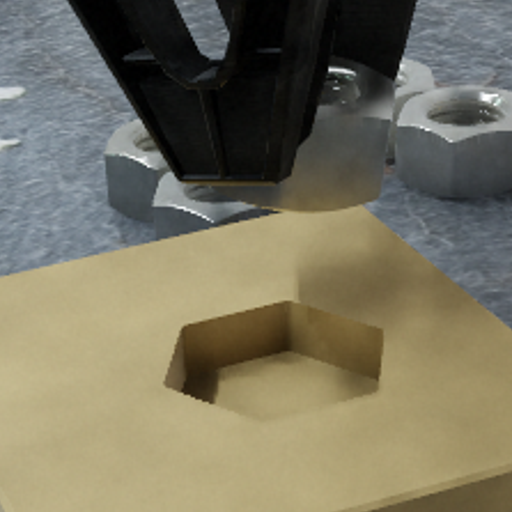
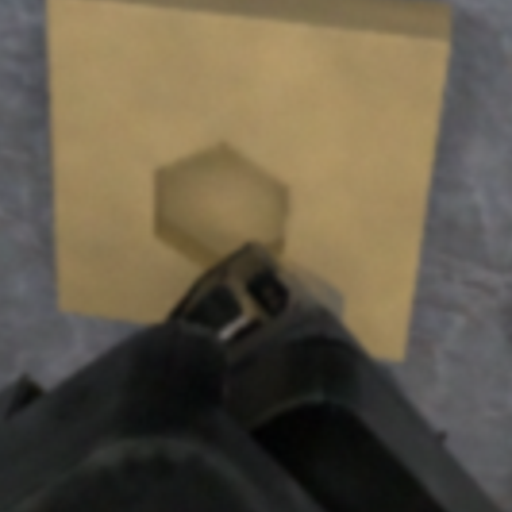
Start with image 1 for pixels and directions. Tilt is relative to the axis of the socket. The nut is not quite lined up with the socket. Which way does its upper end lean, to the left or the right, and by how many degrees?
To the right, 8°
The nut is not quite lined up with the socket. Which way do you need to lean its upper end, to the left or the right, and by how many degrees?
To the left, 8°
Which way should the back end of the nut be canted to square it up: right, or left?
It should be canted left.
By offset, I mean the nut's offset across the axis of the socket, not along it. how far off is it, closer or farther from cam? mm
farther, 18 mm
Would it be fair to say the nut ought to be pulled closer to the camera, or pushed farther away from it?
pulled
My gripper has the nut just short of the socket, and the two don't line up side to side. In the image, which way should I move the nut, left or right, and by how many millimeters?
Left, 3 mm
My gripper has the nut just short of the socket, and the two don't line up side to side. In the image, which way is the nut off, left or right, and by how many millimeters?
Right, 3 mm
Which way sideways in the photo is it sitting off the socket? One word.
right
